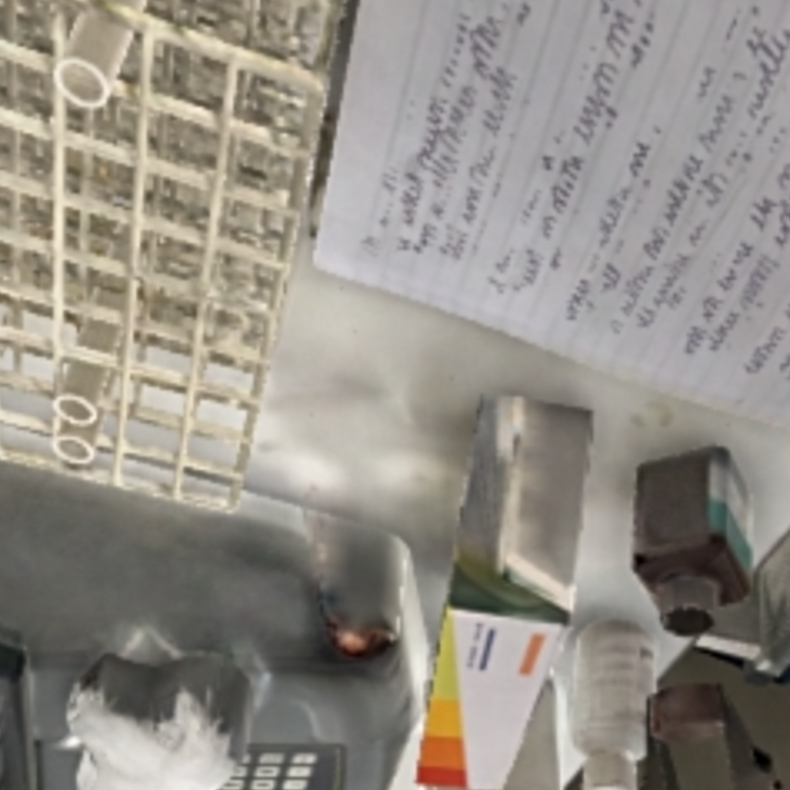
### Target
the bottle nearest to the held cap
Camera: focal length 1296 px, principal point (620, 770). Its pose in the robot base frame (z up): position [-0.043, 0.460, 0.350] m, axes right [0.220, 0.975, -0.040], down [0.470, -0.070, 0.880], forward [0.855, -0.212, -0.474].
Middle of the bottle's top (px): (689, 621)
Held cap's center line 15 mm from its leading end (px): (690, 733)
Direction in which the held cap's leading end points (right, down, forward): [-0.08, -0.96, 0.26]
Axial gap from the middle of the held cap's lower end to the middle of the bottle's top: 28.4 mm
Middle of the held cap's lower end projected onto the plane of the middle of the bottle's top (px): (687, 631)
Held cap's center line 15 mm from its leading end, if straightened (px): (685, 729)

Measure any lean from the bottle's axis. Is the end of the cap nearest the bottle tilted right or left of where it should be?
left

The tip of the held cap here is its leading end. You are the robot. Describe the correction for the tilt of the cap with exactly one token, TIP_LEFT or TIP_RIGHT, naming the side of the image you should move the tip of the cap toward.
TIP_RIGHT

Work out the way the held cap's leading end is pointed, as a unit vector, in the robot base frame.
[-0.24, -0.06, -0.97]

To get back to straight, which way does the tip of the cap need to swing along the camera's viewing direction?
Away from the camera

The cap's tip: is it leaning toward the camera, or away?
toward

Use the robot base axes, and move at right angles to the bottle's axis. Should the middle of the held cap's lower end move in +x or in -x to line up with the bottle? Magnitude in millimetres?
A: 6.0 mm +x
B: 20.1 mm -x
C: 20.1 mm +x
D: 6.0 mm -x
D

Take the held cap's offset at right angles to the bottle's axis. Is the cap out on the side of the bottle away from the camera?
Yes
